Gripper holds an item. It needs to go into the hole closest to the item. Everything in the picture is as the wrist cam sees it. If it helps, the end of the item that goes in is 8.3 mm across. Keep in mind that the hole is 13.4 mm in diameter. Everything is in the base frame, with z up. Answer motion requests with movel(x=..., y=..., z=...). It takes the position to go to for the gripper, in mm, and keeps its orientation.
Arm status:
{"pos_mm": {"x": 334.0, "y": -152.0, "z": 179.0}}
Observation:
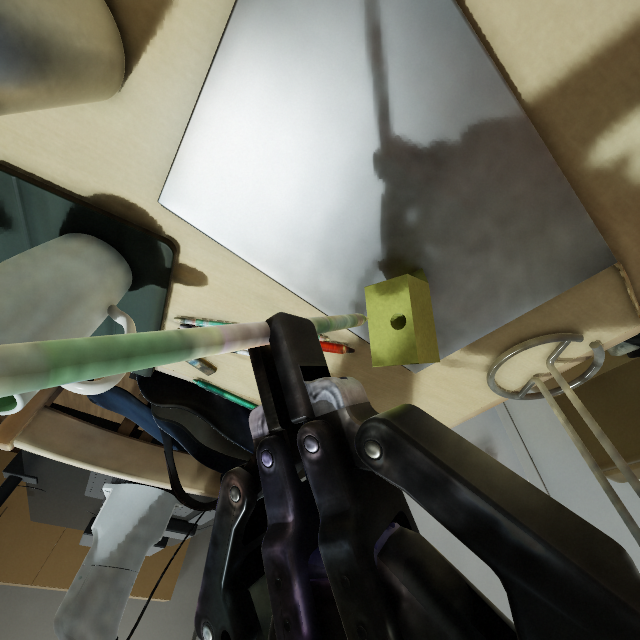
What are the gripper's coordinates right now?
{"x": 334.0, "y": -152.0, "z": 179.0}

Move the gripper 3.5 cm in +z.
movel(x=334.0, y=-152.0, z=214.0)
